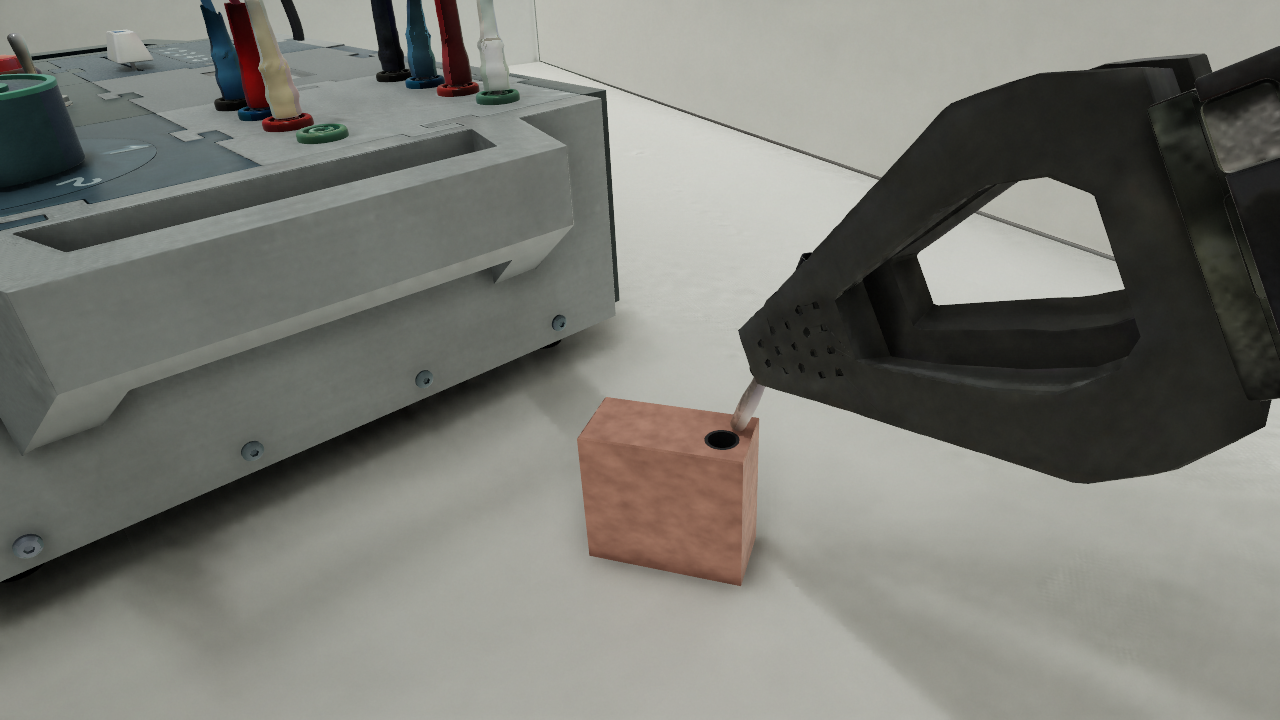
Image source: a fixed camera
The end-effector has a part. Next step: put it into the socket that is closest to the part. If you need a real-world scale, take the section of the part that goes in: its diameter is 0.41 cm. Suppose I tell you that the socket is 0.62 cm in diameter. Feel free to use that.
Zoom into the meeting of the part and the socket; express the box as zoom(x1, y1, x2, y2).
zoom(690, 360, 790, 460)
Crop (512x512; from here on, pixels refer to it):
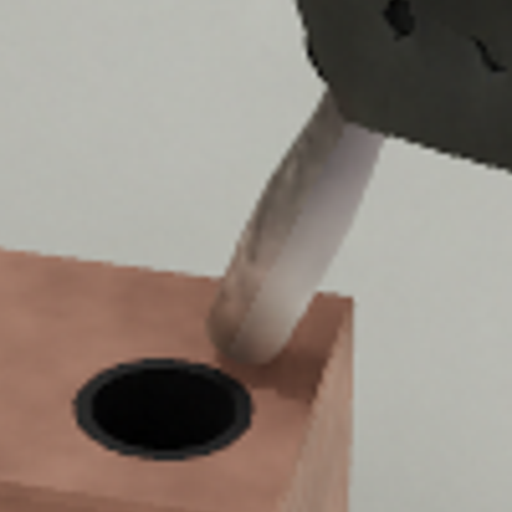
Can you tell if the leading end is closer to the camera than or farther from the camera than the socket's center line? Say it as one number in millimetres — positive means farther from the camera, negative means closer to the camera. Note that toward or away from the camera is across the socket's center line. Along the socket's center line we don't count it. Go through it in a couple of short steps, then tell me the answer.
Leading end at x=236, y=348, socket at x=163, y=408
Gap along the axis ≈ 0.8 mm
Pushed straight in, it lands at x=236, y=362
Its miss has a component of 46.9 px farther from the camera
Scale that way ≈ 13.31 px/mm
Offset = 46.9 / 13.31 = 3.5 mm
Answer: 3.5
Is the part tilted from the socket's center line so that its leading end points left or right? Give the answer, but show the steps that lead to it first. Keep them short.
Leading end at x=236, y=348
10 mm back along its center line: x=317, y=171
If it were straight, that would be at x=239, y=151
The difference has a component of 78.0 px right
At about 23.95 px/mm, that's 78.0 / 23.95 = 3.3 mm
Its rear end leans asin(3.3 / 10) = 19° that way, so its leading end points left
Answer: left
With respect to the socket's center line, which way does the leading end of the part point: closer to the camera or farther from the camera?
farther
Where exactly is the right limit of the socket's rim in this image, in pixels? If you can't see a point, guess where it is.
x=236, y=409
